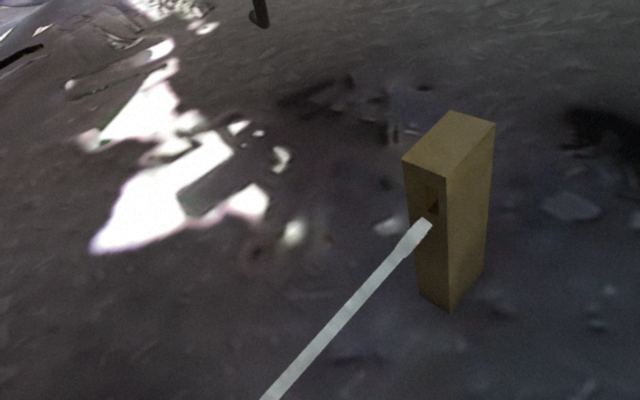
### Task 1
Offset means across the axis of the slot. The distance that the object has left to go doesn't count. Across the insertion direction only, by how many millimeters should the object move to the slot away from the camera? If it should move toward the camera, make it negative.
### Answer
-5.0 mm
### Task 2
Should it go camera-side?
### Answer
Yes.
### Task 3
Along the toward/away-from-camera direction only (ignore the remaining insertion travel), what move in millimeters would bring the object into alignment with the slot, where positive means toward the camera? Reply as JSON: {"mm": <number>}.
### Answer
{"mm": 5.0}
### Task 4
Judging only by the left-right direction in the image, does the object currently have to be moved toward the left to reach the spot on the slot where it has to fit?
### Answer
Yes
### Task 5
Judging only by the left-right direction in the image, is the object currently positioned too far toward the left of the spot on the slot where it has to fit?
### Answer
No
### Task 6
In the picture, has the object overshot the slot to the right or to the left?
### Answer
It has overshot to the right.
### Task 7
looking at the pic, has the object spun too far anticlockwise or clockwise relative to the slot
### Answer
clockwise
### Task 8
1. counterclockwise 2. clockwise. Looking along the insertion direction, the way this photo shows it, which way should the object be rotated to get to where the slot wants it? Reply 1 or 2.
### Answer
1
